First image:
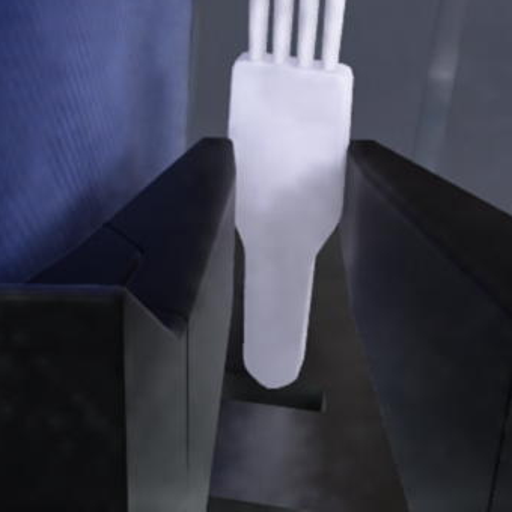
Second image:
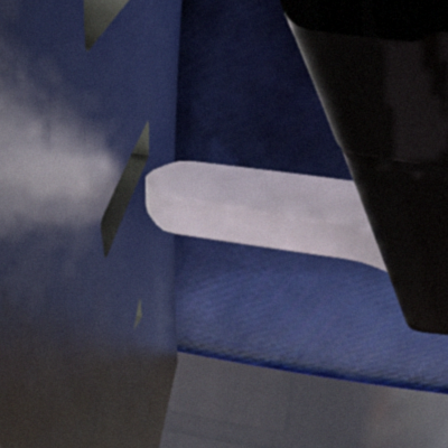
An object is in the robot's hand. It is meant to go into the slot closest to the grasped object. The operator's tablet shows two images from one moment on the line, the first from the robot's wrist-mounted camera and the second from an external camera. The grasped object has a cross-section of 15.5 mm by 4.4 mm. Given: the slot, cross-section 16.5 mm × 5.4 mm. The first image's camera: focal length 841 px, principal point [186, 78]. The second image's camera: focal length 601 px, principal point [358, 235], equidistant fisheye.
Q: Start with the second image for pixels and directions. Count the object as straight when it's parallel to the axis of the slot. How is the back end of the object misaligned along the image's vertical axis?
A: Tilted up
